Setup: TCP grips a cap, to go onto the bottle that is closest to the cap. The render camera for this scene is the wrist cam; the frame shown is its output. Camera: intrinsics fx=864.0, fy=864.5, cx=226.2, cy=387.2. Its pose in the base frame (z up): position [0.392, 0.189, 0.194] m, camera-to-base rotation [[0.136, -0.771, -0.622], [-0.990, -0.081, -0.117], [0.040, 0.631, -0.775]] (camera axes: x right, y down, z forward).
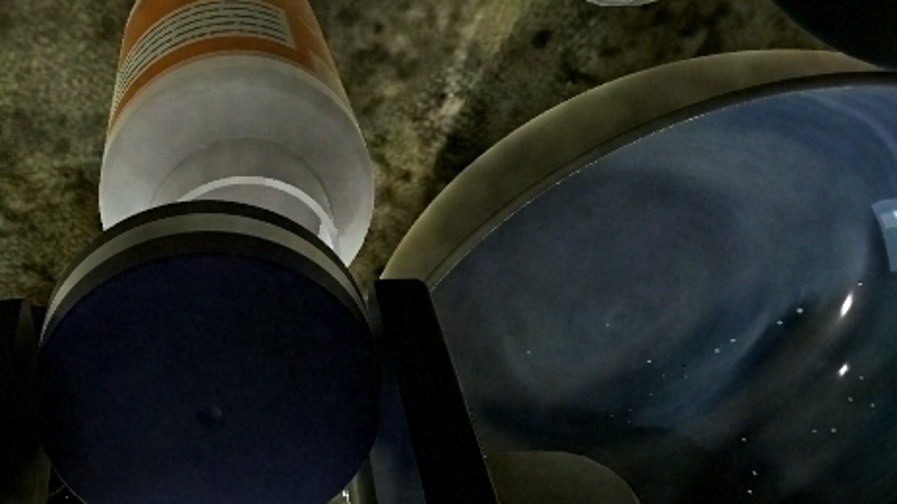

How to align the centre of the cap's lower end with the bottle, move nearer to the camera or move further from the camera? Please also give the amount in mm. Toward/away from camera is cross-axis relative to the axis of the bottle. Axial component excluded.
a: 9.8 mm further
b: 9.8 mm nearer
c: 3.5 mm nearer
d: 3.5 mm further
a
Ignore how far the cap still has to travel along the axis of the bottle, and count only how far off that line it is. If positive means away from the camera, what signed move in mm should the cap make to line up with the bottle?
+9.8 mm
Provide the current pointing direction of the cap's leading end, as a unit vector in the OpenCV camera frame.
[-0.04, -0.54, 0.84]
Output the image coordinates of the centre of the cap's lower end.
(207, 353)
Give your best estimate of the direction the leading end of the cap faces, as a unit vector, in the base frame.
[-0.11, -0.02, -0.99]
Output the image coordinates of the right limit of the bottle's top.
(341, 259)
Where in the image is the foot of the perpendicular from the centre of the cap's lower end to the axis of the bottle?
(259, 410)
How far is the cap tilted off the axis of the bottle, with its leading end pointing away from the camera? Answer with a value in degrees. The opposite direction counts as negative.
6.3
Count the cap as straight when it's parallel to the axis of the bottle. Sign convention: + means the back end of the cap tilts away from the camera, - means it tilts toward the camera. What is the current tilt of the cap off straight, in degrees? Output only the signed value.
-6.3
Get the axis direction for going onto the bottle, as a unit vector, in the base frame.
[0.00, 0.00, -1.00]
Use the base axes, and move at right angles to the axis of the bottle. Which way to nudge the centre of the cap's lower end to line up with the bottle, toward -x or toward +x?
-x
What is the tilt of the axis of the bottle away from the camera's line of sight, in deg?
31.4
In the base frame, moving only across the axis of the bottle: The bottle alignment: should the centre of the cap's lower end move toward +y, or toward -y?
-y
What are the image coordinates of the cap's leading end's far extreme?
(218, 480)
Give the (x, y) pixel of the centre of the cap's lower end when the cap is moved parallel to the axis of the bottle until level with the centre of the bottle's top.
(201, 215)
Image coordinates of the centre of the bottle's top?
(243, 266)
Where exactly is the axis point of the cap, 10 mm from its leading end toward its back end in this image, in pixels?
(208, 398)
